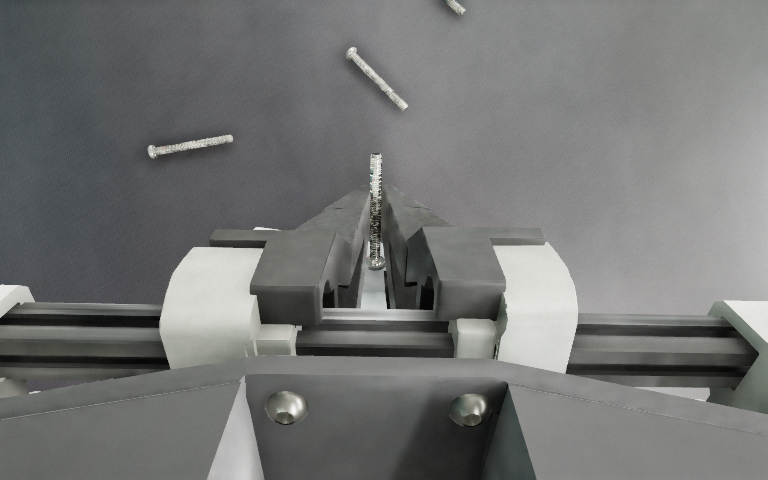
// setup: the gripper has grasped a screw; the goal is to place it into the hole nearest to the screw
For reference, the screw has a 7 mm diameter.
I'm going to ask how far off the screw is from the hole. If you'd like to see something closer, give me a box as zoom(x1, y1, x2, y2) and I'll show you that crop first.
zoom(300, 170, 440, 310)
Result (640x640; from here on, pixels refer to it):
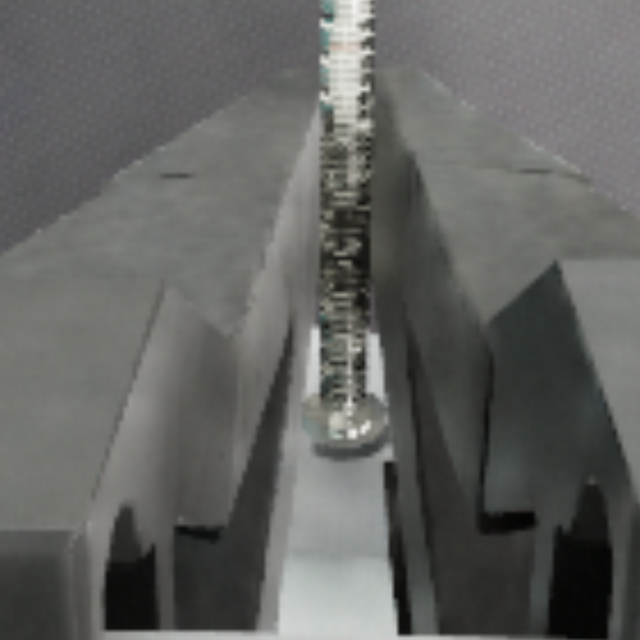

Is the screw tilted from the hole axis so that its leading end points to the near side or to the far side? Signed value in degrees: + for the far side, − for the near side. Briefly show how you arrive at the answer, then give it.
Leading end at (342, 435)
30 mm back along its center line: (347, 90)
If it were straight, that would be at (346, 93)
The difference has a component of 3.0 px to the far side
At about 4.97 px/mm, that's 3.0 / 4.97 = 0.6 mm
Its rear end leans asin(0.6 / 30) = 1° that way, so its leading end points to the near side
Answer: -1

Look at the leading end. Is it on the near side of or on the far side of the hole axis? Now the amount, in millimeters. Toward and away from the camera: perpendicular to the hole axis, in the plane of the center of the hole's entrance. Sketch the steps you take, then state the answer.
Leading end at (342, 435), hole at (342, 433)
Gap along the axis ≈ 2.3 mm
Pushed straight in, it lands at (342, 458)
Its miss has a component of 25.1 px to the near side
Scale that way ≈ 6.35 px/mm
Offset = 25.1 / 6.35 = 4.0 mm
Answer: near side, 4.0 mm

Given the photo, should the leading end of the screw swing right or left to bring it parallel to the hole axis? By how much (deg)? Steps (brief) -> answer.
Leading end at (342, 435)
30 mm back along its center line: (347, 90)
If it were straight, that would be at (346, 93)
The difference has a component of 1.3 px right
At about 13.34 px/mm, that's 1.3 / 13.34 = 0.1 mm
Its rear end leans asin(0.1 / 30) = 0° that way
Answer: 0°
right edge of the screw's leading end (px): (385, 435)
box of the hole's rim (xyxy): [292, 408, 391, 460]
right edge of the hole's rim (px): (391, 434)
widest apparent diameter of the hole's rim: 99 px
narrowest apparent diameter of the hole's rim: 52 px
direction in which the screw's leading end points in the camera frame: [-0.02, 0.89, 0.46]
